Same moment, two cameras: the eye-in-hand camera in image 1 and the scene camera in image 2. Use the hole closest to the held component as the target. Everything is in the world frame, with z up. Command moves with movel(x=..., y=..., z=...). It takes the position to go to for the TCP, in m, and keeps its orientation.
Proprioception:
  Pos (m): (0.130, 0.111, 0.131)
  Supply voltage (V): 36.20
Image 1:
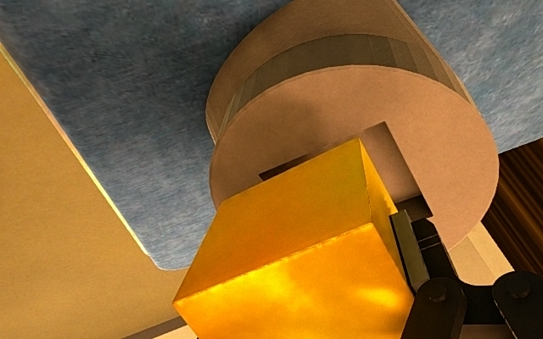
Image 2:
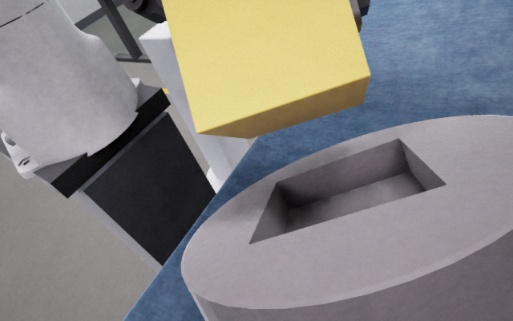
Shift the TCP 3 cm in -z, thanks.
movel(x=0.130, y=0.111, z=0.101)
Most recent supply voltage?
36.20 V
